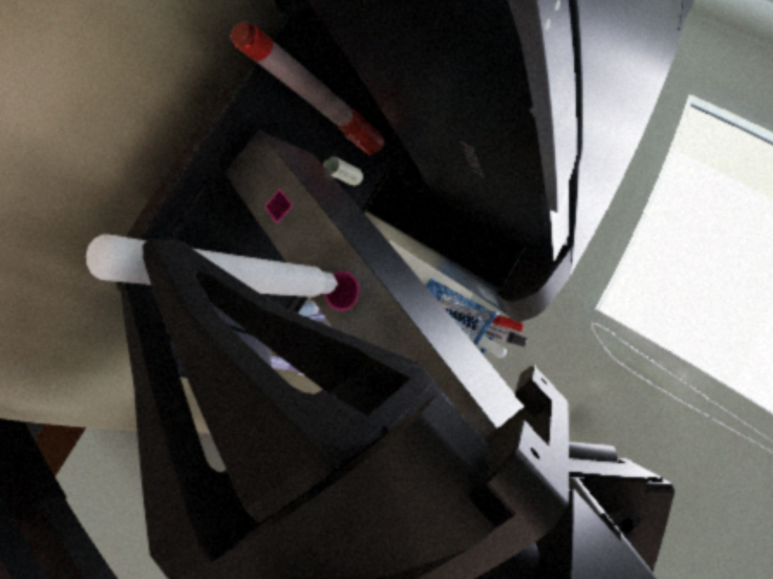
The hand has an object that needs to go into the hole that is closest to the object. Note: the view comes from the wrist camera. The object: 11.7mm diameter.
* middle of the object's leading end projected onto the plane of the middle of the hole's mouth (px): (337, 283)
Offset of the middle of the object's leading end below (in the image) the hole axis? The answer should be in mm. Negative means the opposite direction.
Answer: -2.8
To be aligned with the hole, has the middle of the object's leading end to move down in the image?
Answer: yes
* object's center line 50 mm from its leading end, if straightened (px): (261, 275)
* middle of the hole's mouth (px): (341, 290)
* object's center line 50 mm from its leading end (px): (261, 276)
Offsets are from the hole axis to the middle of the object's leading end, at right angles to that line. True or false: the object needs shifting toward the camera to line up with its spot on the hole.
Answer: True
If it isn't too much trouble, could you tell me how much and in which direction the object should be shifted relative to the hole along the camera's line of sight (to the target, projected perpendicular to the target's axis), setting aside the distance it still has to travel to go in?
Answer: 2.6 mm toward the camera
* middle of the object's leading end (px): (336, 283)
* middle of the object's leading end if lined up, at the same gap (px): (340, 290)
